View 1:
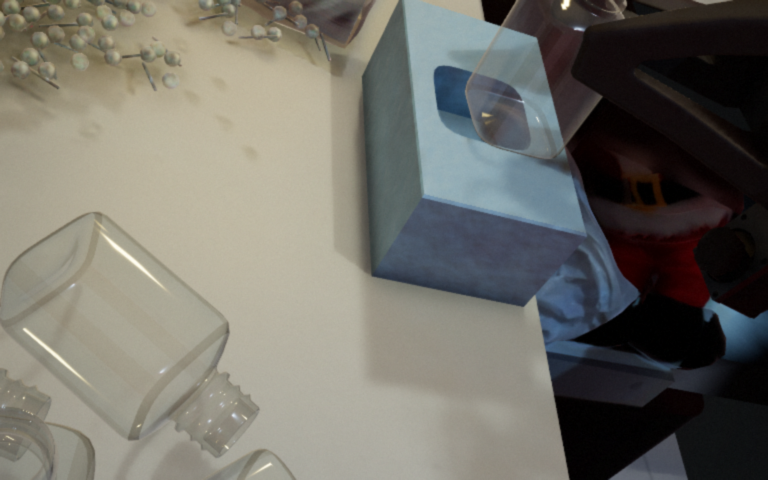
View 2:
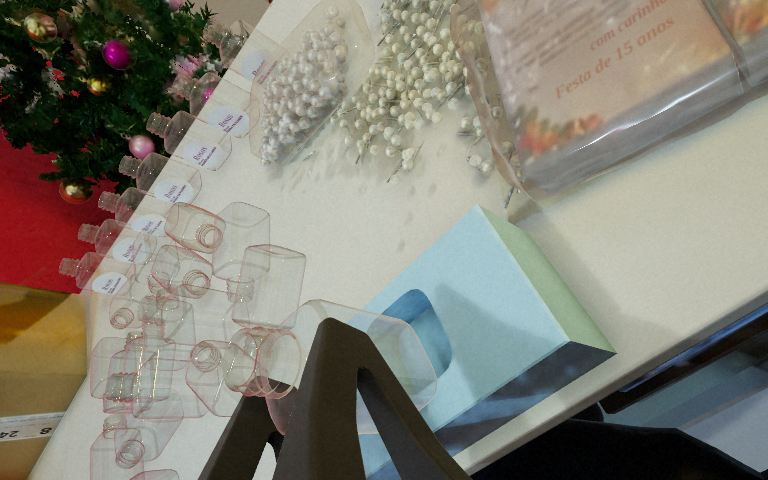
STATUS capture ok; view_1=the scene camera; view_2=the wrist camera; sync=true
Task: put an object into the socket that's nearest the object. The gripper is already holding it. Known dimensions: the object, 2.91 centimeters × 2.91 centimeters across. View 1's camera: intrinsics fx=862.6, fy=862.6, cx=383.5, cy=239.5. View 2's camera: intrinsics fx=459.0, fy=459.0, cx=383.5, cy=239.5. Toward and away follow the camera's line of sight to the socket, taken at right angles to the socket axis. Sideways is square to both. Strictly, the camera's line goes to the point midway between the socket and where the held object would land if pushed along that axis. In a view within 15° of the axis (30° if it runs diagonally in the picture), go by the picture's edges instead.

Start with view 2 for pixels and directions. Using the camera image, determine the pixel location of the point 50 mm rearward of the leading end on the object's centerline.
(271, 362)
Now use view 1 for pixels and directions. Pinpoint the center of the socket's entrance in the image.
(482, 107)
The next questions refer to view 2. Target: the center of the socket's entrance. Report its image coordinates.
(405, 345)
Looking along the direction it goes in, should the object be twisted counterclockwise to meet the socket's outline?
No.
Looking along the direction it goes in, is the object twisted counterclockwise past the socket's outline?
Yes.
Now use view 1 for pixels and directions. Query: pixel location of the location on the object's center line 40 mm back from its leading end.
(580, 17)
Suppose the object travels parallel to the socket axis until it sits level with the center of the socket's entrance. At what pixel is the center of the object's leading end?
(505, 128)
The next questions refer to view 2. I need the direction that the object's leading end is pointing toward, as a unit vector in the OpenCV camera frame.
[0.63, 0.28, 0.73]
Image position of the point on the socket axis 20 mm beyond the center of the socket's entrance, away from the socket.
(361, 338)
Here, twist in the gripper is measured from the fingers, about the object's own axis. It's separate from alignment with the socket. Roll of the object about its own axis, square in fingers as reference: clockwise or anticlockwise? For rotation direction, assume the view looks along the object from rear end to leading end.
anticlockwise
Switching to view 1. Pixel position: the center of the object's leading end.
(507, 125)
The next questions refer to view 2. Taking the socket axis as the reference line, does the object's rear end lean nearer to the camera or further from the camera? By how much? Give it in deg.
nearer, 3.7 degrees
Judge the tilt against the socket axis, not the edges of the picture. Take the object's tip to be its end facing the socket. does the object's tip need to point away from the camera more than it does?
no
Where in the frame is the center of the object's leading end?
(396, 375)
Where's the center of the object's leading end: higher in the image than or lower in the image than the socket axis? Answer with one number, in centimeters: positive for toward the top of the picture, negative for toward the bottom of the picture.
-1.0
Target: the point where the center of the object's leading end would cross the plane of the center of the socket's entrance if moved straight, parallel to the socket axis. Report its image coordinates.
(399, 375)
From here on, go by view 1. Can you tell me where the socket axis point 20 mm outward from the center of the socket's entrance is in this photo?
(513, 57)
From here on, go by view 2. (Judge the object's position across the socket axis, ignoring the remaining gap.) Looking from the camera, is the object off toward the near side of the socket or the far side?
Far side
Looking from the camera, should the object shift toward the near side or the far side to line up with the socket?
Near side
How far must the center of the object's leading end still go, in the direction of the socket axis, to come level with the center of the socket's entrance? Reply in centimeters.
0.1 cm
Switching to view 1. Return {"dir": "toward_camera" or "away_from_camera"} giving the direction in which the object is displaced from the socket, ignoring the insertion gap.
{"dir": "toward_camera"}
